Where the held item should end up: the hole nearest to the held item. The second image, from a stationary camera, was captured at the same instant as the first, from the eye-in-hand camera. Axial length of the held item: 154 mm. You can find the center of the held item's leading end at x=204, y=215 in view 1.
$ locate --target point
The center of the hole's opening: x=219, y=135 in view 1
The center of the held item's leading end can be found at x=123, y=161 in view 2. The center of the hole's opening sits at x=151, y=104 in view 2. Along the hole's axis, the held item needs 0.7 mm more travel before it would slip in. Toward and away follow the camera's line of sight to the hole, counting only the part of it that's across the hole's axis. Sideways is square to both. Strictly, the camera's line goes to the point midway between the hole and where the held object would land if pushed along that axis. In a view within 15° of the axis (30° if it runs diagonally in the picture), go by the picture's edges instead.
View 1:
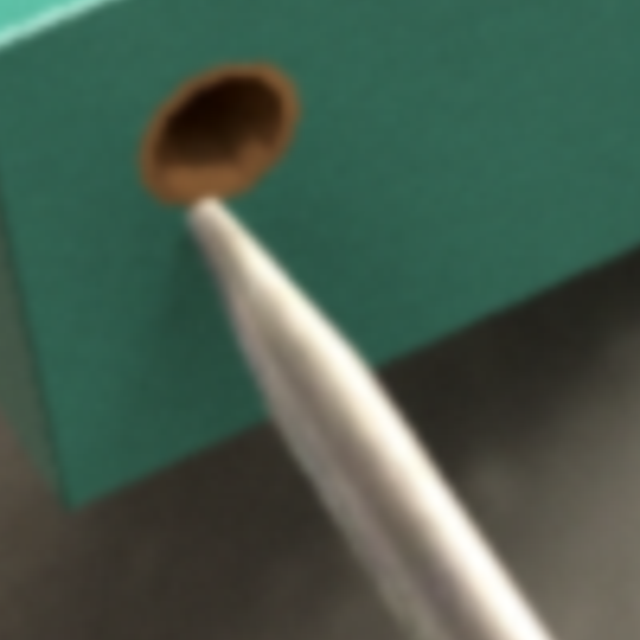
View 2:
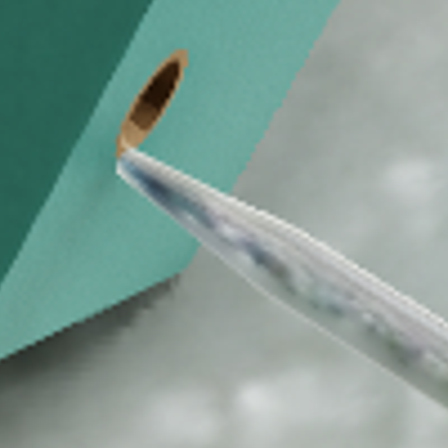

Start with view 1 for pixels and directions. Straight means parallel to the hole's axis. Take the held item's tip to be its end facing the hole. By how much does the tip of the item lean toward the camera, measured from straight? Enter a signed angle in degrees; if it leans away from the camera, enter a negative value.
-3°
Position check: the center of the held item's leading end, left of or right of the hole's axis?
Left
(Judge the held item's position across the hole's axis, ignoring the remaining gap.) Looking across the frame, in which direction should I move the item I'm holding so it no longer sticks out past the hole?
To the right.
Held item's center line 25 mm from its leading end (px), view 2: x=412, y=344
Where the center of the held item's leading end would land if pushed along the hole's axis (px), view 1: x=198, y=207
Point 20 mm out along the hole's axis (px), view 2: x=380, y=255
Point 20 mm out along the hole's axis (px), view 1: x=414, y=385
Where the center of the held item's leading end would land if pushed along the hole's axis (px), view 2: x=115, y=155
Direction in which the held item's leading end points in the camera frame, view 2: [-0.83, -0.54, 0.11]
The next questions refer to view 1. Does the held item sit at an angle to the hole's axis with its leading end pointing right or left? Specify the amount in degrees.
Right, 3°
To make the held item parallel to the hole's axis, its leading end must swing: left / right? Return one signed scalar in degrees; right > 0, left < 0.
-3
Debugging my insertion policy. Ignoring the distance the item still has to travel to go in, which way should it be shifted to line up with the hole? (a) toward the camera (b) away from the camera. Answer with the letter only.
a
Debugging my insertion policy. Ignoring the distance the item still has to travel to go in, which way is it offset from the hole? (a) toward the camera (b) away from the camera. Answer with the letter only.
b
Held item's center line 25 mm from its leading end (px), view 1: x=417, y=542
